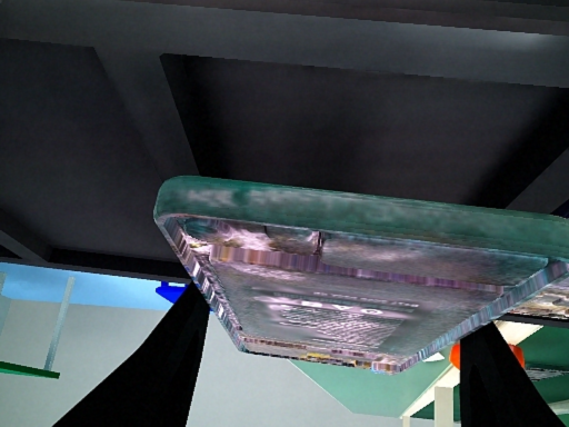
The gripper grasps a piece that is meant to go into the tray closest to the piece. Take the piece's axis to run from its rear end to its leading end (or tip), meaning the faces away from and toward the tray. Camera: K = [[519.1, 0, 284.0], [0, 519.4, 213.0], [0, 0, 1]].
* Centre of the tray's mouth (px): (338, 232)
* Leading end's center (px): (333, 305)
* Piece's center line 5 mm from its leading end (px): (332, 321)
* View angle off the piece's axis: 76.5 degrees
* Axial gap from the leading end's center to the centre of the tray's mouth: 26.6 mm
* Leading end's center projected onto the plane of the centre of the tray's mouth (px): (339, 226)

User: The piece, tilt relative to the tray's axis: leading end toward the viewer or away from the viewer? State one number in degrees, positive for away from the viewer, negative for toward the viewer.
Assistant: 0.9

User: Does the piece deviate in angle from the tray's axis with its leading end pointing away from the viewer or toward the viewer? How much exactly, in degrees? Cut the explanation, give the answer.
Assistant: Away, 0.9 degrees

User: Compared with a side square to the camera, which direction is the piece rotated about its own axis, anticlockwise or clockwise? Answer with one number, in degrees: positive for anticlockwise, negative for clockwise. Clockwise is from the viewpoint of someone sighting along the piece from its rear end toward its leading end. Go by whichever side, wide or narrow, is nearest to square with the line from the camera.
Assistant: -2.8

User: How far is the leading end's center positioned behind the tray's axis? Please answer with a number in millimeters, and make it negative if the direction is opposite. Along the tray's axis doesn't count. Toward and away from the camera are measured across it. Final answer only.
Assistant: -5.7

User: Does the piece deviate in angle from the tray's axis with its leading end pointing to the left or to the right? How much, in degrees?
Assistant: Right, 1.2 degrees

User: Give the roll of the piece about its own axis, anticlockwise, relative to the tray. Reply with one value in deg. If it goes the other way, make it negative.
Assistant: 1.0

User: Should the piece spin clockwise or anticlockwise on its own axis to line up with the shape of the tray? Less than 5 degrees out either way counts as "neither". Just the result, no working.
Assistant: neither
